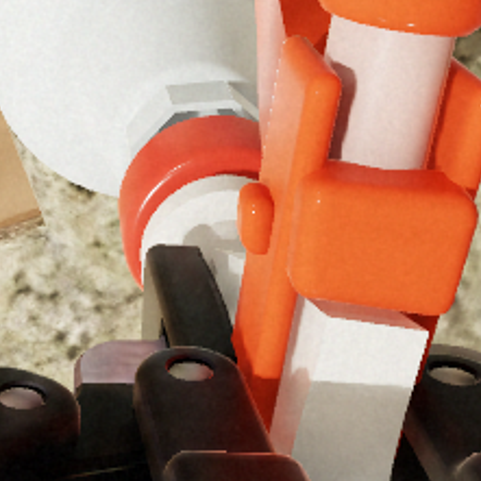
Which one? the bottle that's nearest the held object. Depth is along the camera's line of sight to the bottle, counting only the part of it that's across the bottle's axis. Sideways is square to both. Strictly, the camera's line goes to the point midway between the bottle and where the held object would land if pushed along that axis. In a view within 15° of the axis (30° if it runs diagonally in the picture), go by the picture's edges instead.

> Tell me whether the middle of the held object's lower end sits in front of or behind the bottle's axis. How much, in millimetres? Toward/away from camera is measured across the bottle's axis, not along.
4.6 mm behind

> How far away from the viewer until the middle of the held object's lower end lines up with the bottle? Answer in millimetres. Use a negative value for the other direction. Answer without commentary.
-4.6

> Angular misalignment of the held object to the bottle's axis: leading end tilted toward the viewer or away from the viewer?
Toward

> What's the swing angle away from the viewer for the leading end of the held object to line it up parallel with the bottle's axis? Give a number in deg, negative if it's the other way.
+2.1

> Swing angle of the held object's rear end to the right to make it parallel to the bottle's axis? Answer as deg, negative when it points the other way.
+1.2

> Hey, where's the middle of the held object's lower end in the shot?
[213, 203]

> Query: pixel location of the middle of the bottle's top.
[204, 171]

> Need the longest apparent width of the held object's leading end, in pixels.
192

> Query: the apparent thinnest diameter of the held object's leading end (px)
168

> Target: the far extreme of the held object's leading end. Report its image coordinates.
[241, 280]

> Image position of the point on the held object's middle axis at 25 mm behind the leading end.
[234, 273]

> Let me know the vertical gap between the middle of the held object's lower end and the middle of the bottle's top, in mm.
3.8

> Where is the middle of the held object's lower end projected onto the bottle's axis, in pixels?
[207, 179]

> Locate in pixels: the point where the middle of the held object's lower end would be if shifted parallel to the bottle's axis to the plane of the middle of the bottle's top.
[210, 194]

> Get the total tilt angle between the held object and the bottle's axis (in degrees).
2.4
